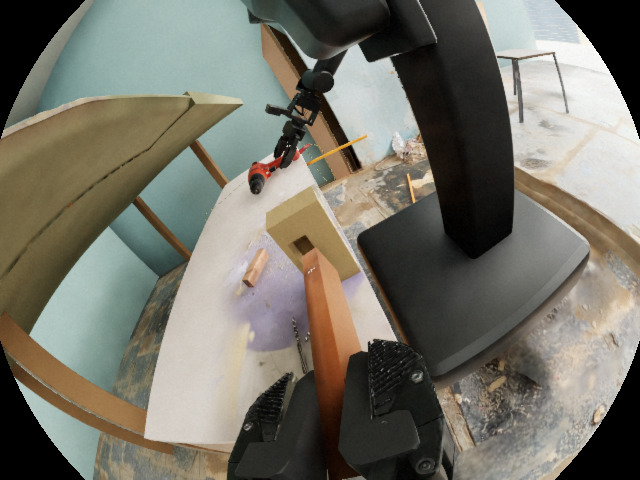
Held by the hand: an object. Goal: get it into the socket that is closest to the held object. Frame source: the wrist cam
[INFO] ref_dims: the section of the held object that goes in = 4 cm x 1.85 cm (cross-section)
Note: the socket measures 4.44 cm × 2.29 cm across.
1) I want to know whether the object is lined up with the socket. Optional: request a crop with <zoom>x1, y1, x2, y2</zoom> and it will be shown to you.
<zoom>230, 210, 440, 420</zoom>
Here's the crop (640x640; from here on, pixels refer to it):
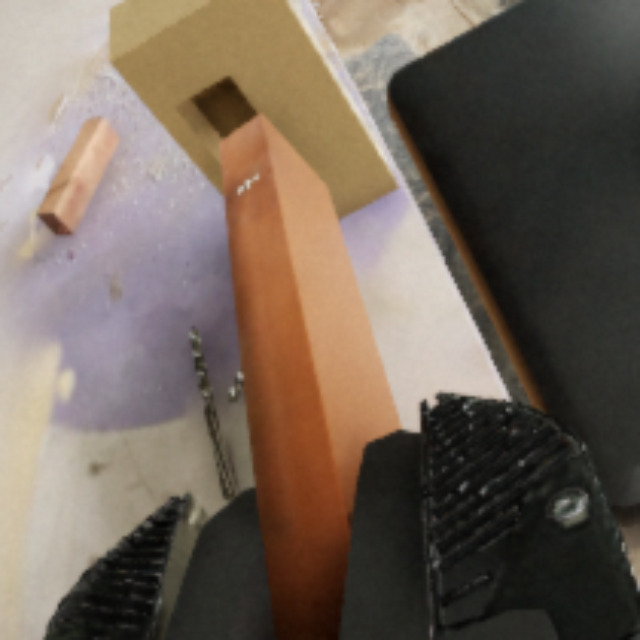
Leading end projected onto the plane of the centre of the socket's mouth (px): (264, 130)
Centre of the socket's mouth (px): (233, 132)
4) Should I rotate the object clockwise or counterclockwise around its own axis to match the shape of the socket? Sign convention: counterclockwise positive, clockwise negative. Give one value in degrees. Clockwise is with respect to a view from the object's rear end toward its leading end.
-7
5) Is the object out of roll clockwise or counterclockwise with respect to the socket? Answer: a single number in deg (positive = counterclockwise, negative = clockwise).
7
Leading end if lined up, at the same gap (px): (242, 169)
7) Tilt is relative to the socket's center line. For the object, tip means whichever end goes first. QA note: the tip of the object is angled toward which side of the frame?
Right
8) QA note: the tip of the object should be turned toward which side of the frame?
Left
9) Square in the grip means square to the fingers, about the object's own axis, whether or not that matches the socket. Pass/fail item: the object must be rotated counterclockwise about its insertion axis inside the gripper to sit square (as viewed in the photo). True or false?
False
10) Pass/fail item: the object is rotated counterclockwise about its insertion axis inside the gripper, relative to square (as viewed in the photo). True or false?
True
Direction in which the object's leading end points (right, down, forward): [-0.11, -0.45, 0.89]
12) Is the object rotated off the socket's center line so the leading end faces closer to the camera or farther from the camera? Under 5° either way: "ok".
Farther
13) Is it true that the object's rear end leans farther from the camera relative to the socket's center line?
No
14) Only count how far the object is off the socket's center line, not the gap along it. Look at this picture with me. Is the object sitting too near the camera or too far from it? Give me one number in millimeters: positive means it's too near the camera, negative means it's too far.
-3 mm
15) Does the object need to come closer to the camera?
Yes.
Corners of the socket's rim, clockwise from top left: (173, 107), (229, 75), (288, 156), (237, 184)
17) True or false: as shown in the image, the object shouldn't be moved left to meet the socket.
False
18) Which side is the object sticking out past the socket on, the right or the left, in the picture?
right
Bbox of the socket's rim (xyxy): [173, 75, 288, 184]
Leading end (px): (274, 166)
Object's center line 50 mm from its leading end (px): (295, 261)
